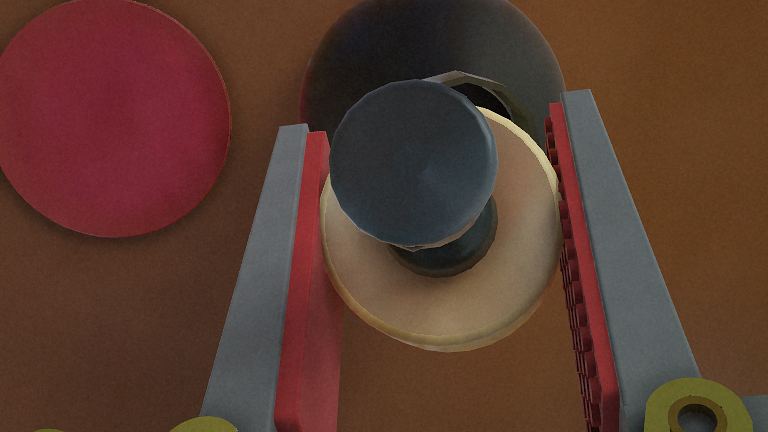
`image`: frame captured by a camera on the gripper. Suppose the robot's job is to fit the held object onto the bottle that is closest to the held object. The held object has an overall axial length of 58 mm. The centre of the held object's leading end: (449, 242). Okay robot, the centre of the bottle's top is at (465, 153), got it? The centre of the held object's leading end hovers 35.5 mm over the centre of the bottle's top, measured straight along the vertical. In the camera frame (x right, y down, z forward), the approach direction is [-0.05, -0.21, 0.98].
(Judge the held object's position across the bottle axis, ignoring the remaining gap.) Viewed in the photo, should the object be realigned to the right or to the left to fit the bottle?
Right
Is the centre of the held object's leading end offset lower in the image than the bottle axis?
yes
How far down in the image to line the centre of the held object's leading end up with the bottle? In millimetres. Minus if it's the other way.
-10.3
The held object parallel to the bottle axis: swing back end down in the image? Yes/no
yes
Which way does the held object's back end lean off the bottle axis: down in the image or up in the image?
up
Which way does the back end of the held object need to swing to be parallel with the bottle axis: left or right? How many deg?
11° right
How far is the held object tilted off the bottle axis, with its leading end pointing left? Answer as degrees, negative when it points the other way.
-11
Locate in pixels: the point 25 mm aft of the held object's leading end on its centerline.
(436, 215)
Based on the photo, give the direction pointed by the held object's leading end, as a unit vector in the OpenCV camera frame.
[0.14, 0.19, 0.97]
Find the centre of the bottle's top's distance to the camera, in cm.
19.0 cm
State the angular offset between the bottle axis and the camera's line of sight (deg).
11
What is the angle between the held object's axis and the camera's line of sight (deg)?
10
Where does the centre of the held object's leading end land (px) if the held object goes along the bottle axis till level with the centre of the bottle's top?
(429, 202)
